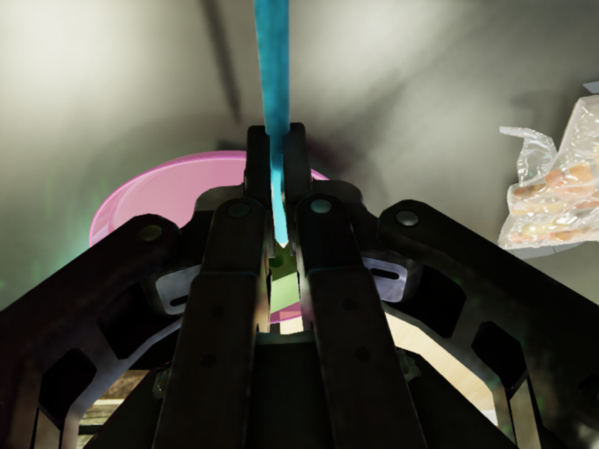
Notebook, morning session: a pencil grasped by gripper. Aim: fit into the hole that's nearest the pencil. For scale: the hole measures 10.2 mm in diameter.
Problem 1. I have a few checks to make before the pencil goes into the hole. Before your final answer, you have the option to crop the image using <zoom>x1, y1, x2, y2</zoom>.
<zoom>210, 190, 320, 300</zoom>
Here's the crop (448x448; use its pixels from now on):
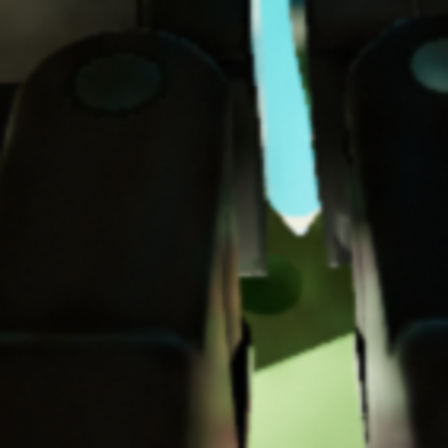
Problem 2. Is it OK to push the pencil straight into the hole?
Not yet. Swing the pencil's tail end 5.3 degrees to the right and 18.4 degrees away from the viewer, pivoting on its leading end. Shift the pencil 3.0 mm to the left and 2.1 mm away from the viewer. Then push it straight in.
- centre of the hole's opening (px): (264,283)
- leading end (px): (299,231)
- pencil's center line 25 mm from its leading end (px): (295,154)
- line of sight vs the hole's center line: 36.2 degrees
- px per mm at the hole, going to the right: 7.5
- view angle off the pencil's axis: 20.2 degrees
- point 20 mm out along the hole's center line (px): (283,189)
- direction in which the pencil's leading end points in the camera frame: [-0.02, 0.39, 0.92]
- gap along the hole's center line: 15.2 mm
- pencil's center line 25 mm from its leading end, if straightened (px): (327,99)
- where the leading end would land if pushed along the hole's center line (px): (284,301)
